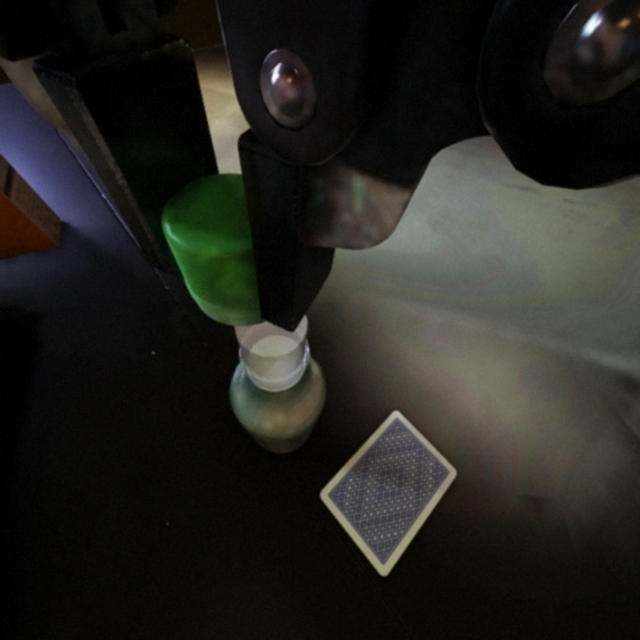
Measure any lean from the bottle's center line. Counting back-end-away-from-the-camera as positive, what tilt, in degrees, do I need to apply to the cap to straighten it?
-3 degrees
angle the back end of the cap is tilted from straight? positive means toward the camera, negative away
-3°
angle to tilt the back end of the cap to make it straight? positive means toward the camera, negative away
+3°
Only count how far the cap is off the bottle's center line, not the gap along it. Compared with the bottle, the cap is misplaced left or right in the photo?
Left
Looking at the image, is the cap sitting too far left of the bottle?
Yes
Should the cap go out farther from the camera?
No
